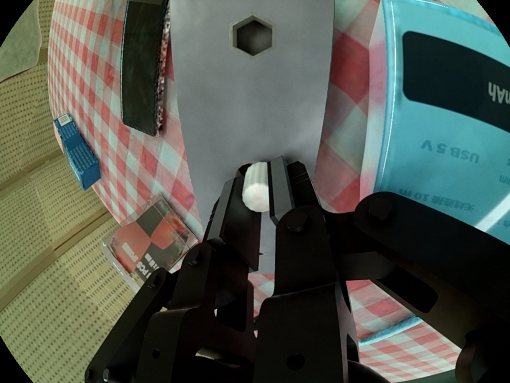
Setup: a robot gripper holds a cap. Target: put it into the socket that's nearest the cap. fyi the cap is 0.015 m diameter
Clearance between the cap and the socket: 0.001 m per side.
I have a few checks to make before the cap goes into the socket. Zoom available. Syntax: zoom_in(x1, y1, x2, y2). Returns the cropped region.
zoom_in(210, 130, 310, 230)
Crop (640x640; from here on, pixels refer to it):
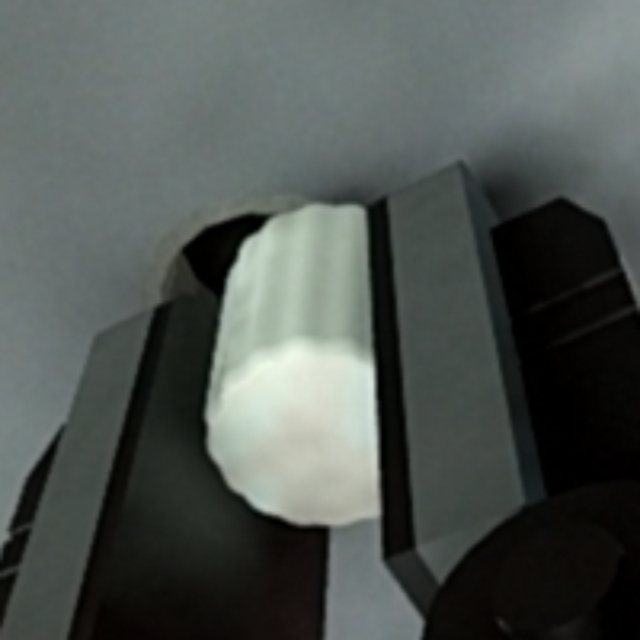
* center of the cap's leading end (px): [332, 291]
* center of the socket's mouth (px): [271, 308]
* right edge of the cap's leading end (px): [434, 301]
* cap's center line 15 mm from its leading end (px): [323, 410]
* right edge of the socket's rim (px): [383, 319]
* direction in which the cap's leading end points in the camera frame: [0.06, -0.57, 0.82]
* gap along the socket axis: 3 mm
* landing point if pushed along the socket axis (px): [333, 271]
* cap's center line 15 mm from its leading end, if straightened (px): [324, 421]
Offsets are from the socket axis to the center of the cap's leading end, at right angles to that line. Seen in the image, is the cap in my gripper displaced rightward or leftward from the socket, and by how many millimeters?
Rightward, 4 mm
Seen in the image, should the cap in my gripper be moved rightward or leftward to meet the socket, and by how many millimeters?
Leftward, 4 mm
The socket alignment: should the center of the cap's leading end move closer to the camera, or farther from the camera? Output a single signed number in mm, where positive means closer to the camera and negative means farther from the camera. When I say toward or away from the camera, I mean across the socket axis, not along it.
-4
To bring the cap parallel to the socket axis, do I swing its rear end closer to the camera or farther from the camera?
farther
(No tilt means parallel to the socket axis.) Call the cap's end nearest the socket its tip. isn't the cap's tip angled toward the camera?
no
